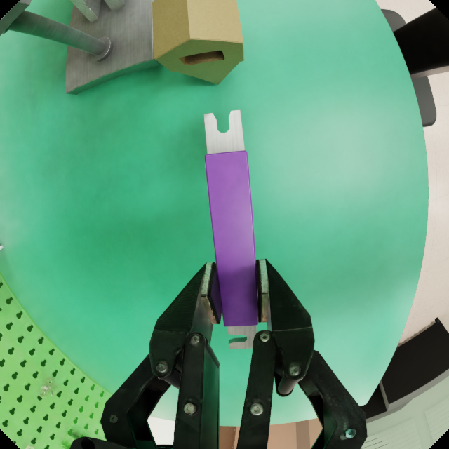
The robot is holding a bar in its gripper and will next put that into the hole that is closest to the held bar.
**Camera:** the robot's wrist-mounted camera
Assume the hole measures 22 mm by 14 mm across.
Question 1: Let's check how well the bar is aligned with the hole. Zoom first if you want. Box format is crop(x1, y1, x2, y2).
crop(90, 30, 350, 290)
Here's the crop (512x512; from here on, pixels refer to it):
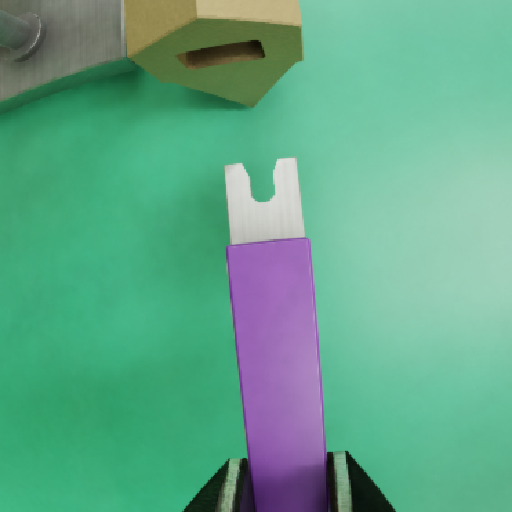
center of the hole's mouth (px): (221, 55)
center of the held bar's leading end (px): (260, 162)
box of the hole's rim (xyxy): [173, 39, 266, 70]
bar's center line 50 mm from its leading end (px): (279, 359)
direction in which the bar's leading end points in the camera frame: [-0.10, -0.97, -0.20]
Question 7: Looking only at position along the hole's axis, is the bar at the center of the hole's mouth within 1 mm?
no
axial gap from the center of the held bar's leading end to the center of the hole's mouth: 33.1 mm
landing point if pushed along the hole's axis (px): (247, 45)
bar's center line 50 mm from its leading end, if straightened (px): (278, 351)
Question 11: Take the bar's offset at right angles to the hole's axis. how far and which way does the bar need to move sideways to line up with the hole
6.8 mm left
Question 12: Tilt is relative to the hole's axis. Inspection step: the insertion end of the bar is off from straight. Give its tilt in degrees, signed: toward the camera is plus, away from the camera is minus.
-11°
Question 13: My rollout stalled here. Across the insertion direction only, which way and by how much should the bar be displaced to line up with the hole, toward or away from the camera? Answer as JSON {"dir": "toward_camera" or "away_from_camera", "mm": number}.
{"dir": "away_from_camera", "mm": 5.0}
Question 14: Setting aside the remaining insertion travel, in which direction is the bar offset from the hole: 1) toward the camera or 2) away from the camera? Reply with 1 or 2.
1
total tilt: 11 degrees
